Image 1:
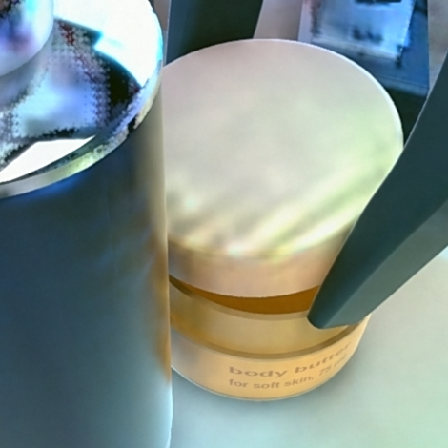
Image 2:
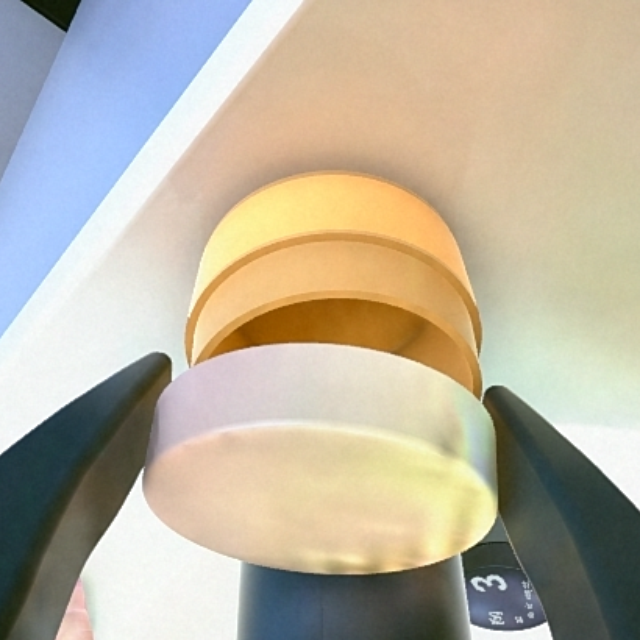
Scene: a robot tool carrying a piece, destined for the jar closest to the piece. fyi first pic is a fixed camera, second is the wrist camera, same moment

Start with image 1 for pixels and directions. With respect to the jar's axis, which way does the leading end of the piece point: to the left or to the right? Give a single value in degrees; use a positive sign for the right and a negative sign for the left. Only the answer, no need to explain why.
11

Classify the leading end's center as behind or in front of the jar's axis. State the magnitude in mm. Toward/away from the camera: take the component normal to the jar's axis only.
behind, 2.7 mm

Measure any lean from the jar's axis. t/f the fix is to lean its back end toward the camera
false

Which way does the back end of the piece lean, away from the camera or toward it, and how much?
Toward the camera, 3 degrees.

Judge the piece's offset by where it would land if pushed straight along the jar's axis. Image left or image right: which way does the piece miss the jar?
Image left

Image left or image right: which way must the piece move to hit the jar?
Image right
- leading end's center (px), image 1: [264, 184]
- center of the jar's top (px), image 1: [265, 221]
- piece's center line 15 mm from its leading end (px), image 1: [257, 143]
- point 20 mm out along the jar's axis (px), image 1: [271, 169]
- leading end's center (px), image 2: [323, 441]
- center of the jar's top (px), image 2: [335, 402]
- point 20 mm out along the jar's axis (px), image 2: [337, 474]
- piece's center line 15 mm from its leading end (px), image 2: [318, 504]
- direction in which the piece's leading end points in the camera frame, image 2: [0.07, -0.88, 0.47]
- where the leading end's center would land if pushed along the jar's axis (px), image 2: [322, 400]
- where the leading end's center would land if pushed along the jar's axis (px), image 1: [262, 213]

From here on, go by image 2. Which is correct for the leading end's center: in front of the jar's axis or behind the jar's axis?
in front

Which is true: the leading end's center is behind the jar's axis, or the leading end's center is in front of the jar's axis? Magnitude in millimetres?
in front, 0.9 mm
